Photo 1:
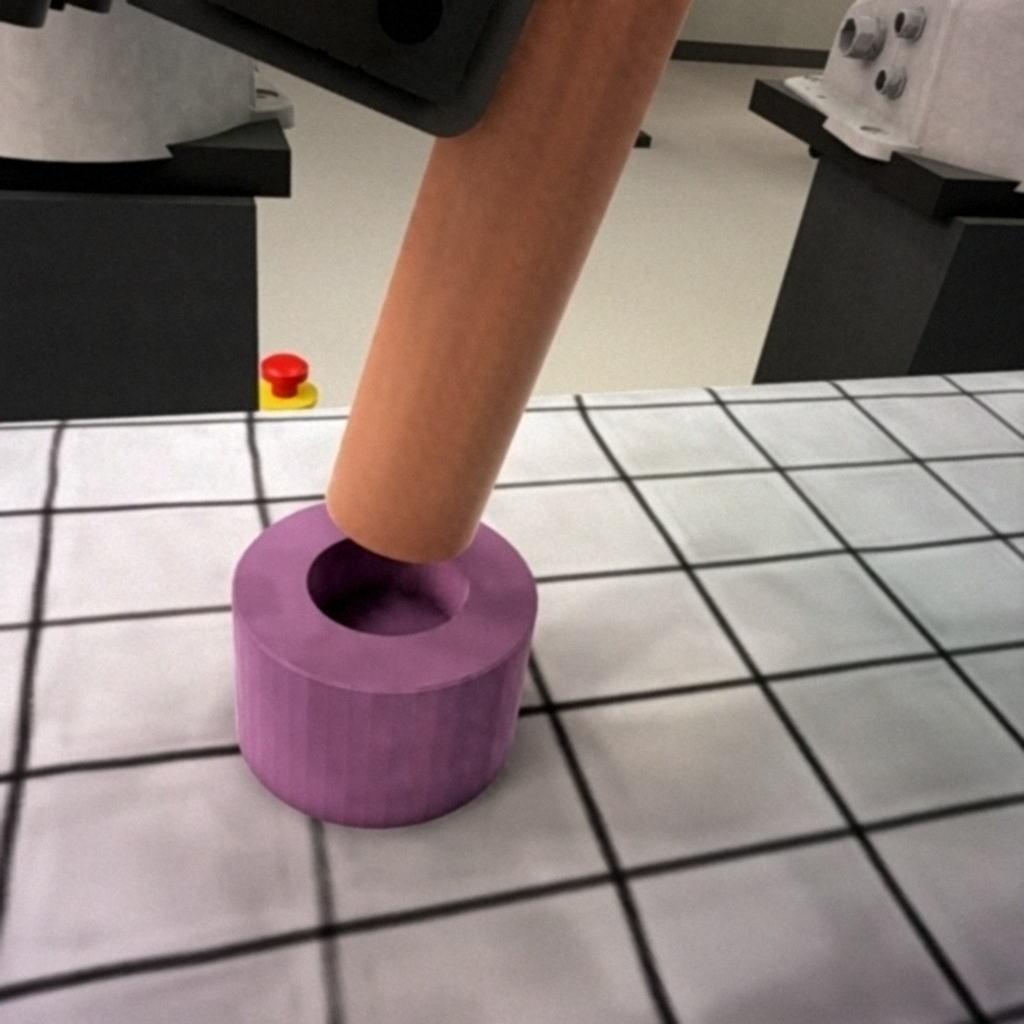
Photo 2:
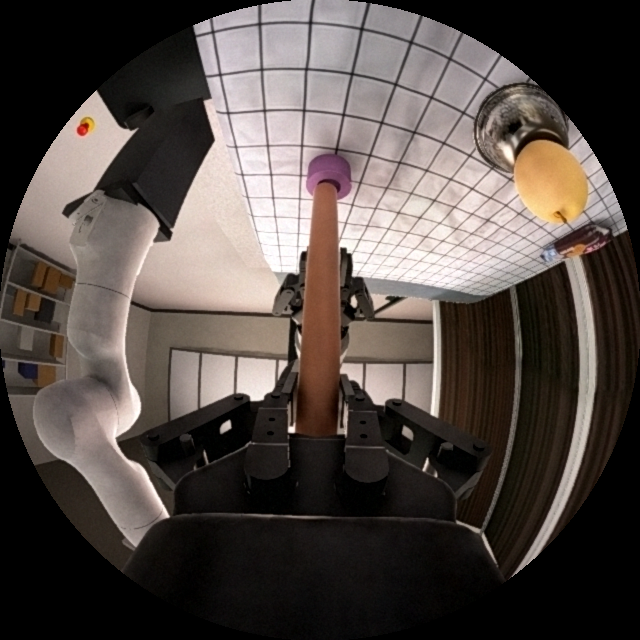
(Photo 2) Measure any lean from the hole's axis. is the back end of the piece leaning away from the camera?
no

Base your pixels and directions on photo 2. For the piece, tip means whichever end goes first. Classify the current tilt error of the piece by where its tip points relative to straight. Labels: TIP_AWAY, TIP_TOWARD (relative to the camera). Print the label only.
TIP_AWAY

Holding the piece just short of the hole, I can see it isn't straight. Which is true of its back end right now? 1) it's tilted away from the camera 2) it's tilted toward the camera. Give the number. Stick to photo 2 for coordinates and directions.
2

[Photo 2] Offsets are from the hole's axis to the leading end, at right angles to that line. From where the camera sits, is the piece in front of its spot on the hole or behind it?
in front

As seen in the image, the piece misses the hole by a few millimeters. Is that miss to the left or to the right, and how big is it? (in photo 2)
To the left, 3.8 mm
